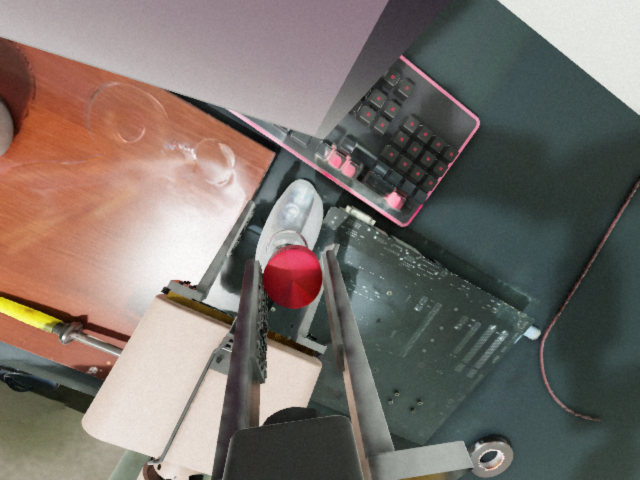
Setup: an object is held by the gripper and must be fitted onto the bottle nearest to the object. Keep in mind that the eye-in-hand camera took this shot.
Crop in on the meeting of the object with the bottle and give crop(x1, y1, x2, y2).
crop(250, 230, 350, 330)
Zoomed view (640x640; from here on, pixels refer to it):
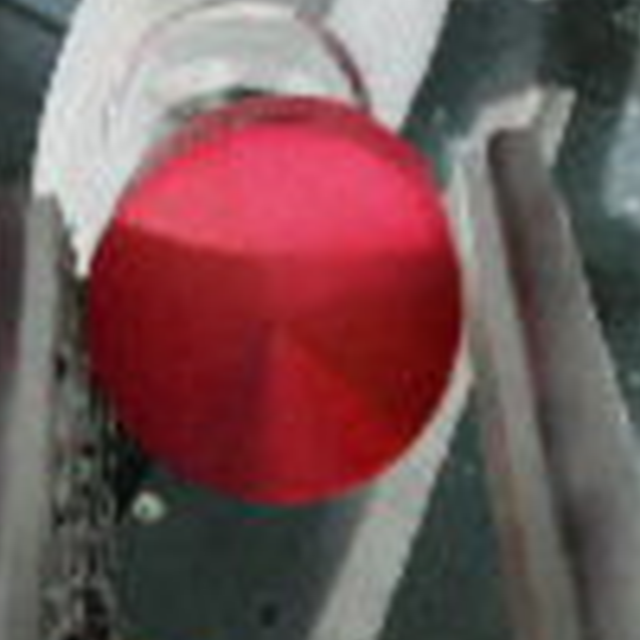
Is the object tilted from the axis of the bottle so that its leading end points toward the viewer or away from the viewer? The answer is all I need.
Away
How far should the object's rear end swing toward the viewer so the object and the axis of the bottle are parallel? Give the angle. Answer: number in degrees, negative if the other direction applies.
-8
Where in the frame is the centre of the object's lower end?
(281, 268)
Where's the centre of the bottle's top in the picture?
(235, 178)
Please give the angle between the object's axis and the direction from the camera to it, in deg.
12 degrees
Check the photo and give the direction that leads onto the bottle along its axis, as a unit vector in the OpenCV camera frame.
[-0.08, -0.24, 0.97]
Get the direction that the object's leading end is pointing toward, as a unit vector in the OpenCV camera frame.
[-0.06, -0.11, 0.99]
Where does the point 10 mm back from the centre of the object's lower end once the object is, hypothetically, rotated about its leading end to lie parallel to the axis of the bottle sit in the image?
(280, 311)
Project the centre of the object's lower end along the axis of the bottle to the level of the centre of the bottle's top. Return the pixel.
(284, 181)
